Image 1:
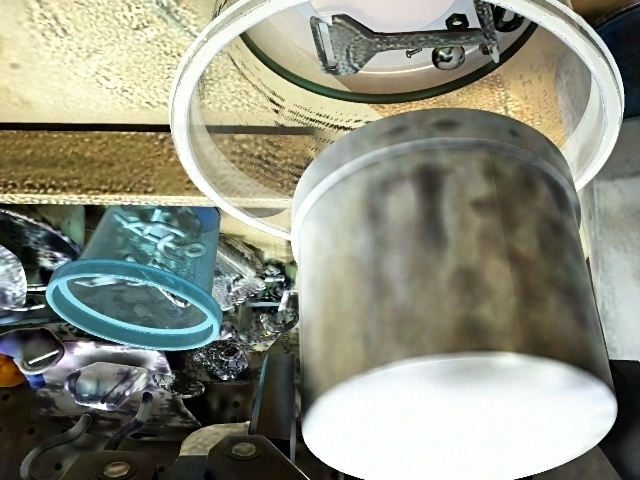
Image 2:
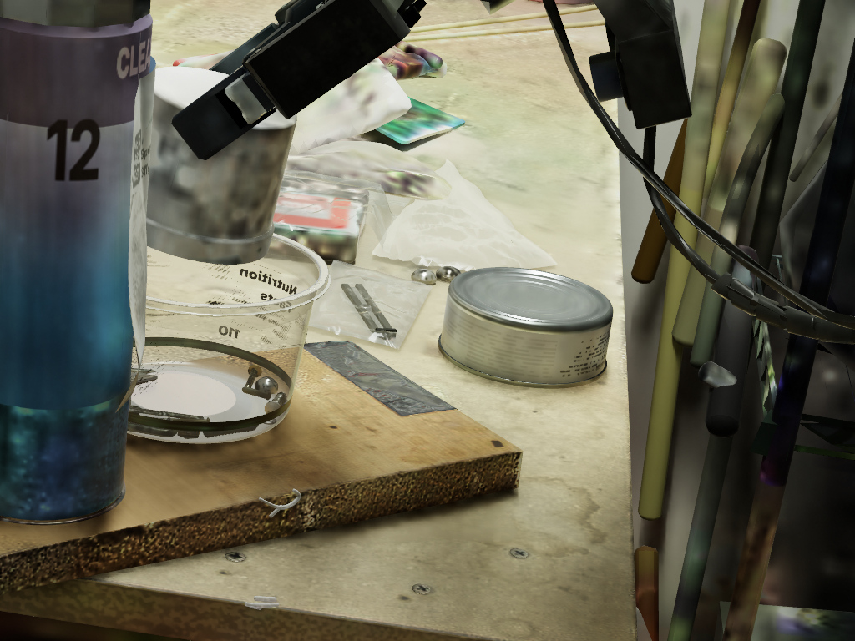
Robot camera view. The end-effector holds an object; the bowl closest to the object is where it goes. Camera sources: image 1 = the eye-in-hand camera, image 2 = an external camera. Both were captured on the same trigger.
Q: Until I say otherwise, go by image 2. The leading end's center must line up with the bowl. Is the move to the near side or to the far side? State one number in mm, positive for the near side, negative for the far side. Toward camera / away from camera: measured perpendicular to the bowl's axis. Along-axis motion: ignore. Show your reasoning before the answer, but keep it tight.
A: Image 2: leading end at [186, 226], bowl at [193, 259]
Image 1: leading end at [430, 213], bowl at [387, 149]
Let g be the gap along the axis, d the offset away from image 2's camera, and s the offset to the right in image 2
s ≈ -4.1 mm
In image 2 it looks 13.2 mm out along the axis: 0.95 g + 0.32 d = 13.2
In image 1 it looks 10.4 mm across the axis (right is positive): -1.0 d - 0.05 s = 10.4
Solving: g = 17.3 mm, d = -10.2 mm
=> -10.2
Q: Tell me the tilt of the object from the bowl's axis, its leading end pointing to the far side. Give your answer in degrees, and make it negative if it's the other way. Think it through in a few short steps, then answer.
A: If it were straight, the object would be seen about 72° from end-on
It's seen about 69° from end-on
Its back end leans 72 - 69 = 3° to the near side, so its leading end points to the far side
=> 3
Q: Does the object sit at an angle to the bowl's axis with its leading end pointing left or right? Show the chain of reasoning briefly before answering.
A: Leading end at [186, 226]
20 mm back along its center line: [198, 183]
If it were straight, that would be at [191, 181]
The difference has a component of 7.5 px right
At about 2.43 px/mm, that's 7.5 / 2.43 = 3.1 mm
Its back end leans asin(3.1 / 20) = 9° that way, so its leading end points left
=> left
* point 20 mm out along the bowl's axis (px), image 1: [389, 215]
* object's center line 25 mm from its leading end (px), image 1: [440, 294]
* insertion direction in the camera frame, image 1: [0.03, -0.87, 0.48]
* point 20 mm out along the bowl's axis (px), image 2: [198, 214]
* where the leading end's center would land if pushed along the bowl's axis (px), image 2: [183, 266]
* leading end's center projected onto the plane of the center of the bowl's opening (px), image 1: [427, 156]
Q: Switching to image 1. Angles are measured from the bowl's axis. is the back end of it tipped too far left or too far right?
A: right
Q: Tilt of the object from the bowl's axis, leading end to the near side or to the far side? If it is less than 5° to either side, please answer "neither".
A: far side
